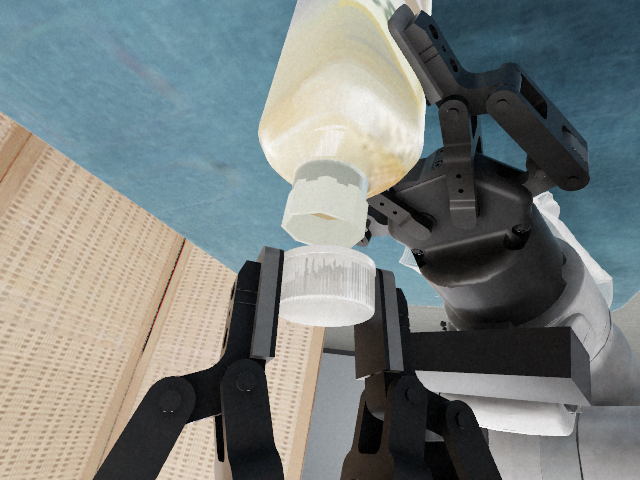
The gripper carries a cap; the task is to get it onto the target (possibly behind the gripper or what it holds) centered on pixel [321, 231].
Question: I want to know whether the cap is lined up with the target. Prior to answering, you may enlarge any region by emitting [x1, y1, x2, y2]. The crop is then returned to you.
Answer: [210, 170, 400, 360]
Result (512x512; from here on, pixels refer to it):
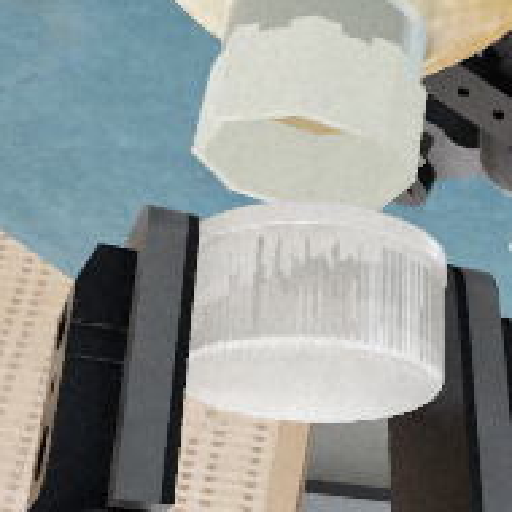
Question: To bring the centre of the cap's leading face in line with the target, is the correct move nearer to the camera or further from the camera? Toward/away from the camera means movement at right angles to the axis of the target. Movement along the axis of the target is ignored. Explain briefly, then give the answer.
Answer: Leading end at (311, 261), target at (300, 166)
Gap along the axis ≈ 11.8 mm
Pushed straight on, it lands at (324, 185)
Its miss has a component of 13.9 px further from the camera
Scale that way ≈ 3.08 px/mm
Offset = 13.9 / 3.08 = 4.5 mm
=> nearer
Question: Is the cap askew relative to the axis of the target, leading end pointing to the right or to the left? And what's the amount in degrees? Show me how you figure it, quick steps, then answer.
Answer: Leading end at (311, 261)
10 mm back along its center line: (308, 330)
If it were straight, that would be at (298, 330)
The difference has a component of 9.3 px to the right
At about 7.5 px/mm, that's 9.3 / 7.5 = 1.2 mm
Its back end leans asin(1.2 / 10) = 7° that way, so its leading end points to the left
=> 7° left
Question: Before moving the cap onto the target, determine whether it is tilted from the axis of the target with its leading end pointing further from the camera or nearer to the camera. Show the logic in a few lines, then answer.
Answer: Leading end at (311, 261)
10 mm back along its center line: (308, 330)
If it were straight, that would be at (298, 330)
The difference has a component of 1.2 px nearer to the camera
At about 2.2 px/mm, that's 1.2 / 2.2 = 0.5 mm
Its back end leans asin(0.5 / 10) = 3° that way, so its leading end points further from the camera
=> further
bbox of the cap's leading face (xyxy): [178, 200, 446, 309]
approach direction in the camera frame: [0.17, -0.89, 0.42]
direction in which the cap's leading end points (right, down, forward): [0.05, -0.88, 0.47]
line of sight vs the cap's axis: 66°
